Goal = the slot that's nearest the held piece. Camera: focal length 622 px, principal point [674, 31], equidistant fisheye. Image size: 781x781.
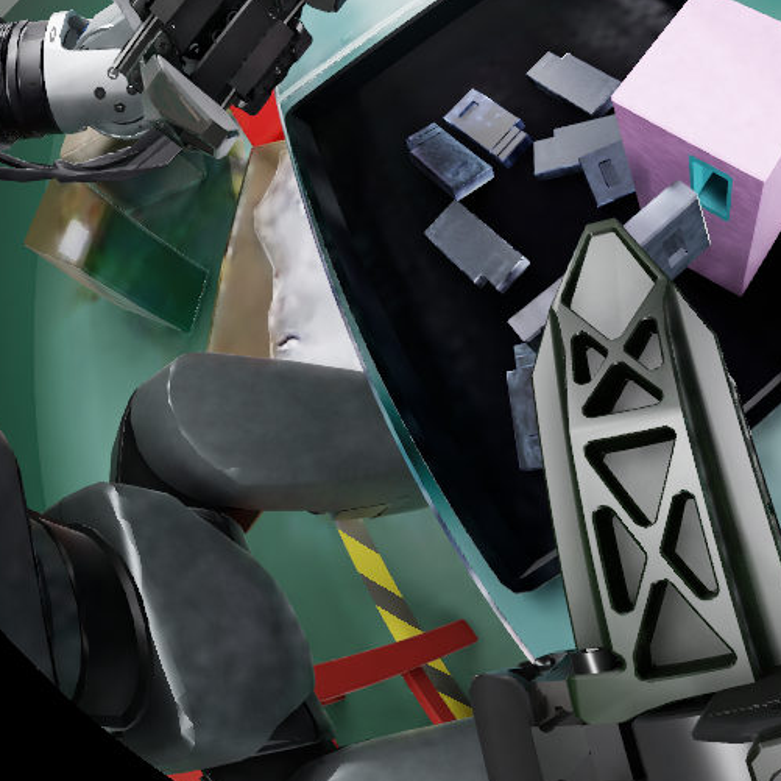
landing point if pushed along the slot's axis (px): [714, 184]
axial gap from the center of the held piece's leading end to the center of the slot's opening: 7.4 mm
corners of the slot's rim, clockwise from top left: [692, 161], [728, 180], [725, 216], [694, 199]

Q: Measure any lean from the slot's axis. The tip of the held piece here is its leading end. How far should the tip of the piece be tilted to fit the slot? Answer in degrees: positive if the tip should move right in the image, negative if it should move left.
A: -13.6°

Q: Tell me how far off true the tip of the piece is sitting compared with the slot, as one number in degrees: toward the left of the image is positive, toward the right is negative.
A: -13.6°
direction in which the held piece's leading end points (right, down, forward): [0.72, -0.54, 0.45]
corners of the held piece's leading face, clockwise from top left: [676, 178], [698, 194], [712, 244], [691, 228]
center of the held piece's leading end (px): [695, 213]
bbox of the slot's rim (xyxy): [692, 161, 728, 216]
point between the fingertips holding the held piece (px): [612, 255]
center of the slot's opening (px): [710, 190]
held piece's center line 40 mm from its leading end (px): [541, 345]

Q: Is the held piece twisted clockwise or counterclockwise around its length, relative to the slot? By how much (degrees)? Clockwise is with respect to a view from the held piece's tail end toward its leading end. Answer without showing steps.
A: counterclockwise, 13.8 degrees

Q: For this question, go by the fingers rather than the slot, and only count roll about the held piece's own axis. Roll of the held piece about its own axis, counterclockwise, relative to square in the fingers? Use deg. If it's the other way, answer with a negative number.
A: +2.9
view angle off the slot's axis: 70.5 degrees
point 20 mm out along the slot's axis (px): [658, 268]

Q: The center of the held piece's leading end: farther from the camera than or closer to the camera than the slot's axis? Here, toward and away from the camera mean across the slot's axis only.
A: closer

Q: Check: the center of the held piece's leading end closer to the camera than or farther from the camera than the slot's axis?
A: closer
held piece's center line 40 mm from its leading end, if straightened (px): [579, 379]
